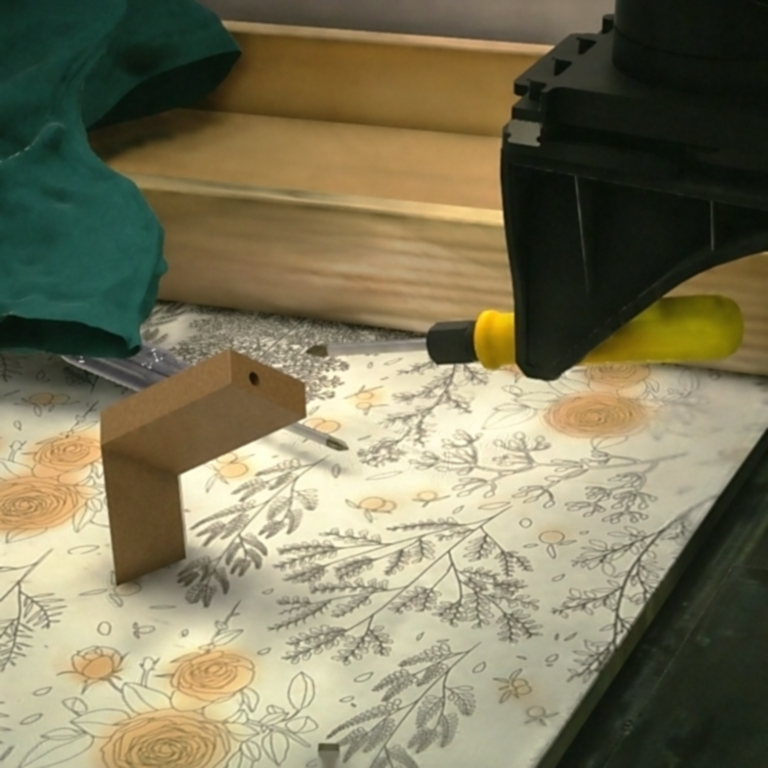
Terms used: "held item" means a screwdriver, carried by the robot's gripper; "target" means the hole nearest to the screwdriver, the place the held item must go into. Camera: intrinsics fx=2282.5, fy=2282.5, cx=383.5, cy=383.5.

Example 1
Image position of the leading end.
(306, 351)
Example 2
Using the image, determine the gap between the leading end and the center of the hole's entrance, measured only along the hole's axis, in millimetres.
21.6 mm
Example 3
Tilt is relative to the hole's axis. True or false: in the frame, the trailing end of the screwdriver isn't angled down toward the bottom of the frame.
False
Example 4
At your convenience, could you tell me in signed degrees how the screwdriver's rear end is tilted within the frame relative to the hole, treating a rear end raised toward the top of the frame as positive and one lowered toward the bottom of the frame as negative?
-19°
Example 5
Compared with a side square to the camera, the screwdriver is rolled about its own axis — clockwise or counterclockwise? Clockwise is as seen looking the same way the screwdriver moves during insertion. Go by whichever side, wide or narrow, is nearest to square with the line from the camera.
Clockwise
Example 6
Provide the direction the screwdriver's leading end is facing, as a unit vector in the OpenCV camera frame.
[-0.88, 0.04, 0.47]
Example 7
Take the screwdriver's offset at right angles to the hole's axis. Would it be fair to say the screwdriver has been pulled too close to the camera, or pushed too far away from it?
pushed
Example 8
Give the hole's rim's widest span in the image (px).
15 px
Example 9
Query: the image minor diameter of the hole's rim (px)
9 px
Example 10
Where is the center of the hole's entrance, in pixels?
(254, 379)
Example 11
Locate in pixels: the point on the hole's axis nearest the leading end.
(303, 355)
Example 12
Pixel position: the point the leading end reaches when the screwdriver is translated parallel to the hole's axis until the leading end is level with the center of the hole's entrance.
(257, 374)
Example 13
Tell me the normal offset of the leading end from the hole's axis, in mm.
2.7 mm
